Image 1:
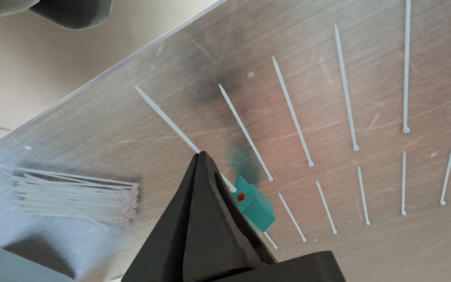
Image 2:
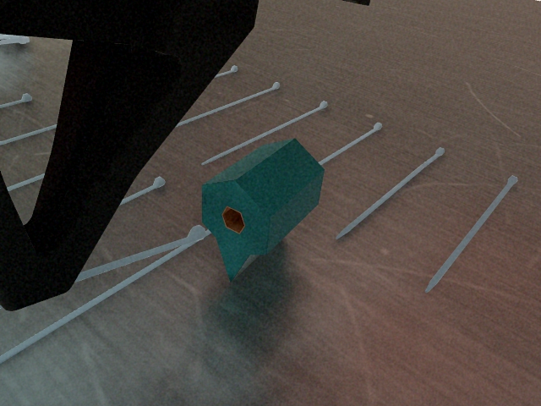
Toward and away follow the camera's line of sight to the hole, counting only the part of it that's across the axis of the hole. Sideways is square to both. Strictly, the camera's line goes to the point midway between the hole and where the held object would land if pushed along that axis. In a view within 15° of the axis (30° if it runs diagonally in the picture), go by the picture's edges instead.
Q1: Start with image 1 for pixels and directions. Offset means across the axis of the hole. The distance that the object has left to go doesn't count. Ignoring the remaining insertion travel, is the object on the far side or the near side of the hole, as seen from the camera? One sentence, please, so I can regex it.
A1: It is on the near side.

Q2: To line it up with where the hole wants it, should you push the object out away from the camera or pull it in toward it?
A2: Push out

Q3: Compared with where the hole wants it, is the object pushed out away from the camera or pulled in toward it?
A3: Pulled in

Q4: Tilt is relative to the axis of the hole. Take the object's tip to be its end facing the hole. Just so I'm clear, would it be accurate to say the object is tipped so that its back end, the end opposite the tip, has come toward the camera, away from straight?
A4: Yes

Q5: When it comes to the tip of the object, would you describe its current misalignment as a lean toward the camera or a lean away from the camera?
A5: Away
